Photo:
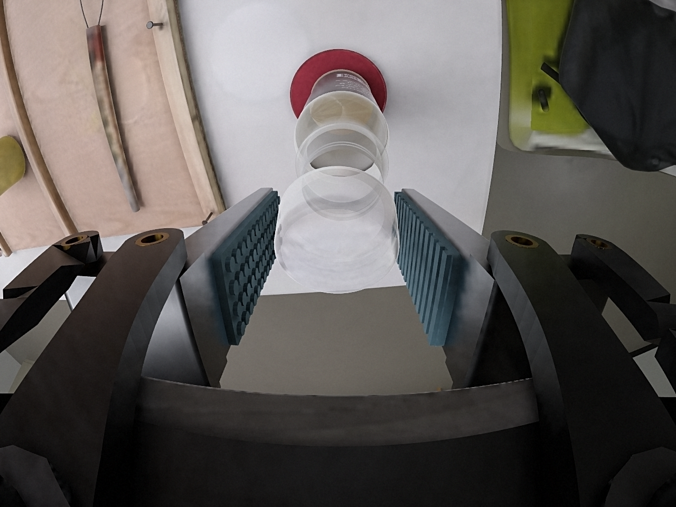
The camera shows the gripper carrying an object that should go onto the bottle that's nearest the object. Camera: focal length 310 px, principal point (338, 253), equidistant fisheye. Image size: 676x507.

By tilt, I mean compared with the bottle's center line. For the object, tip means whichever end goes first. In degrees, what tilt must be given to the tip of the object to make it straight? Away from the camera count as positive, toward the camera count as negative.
+3°
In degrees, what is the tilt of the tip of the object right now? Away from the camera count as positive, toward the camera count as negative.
-3°
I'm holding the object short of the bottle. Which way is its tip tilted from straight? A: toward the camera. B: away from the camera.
A
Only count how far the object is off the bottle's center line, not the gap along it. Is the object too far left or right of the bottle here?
left
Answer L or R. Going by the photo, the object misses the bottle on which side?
L
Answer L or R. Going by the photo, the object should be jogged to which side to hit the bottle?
R
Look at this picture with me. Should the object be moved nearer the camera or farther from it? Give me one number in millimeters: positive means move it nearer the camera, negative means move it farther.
+4.5 mm
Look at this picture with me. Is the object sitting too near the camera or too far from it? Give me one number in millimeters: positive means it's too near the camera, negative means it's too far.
-4.5 mm
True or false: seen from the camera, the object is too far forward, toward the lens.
False
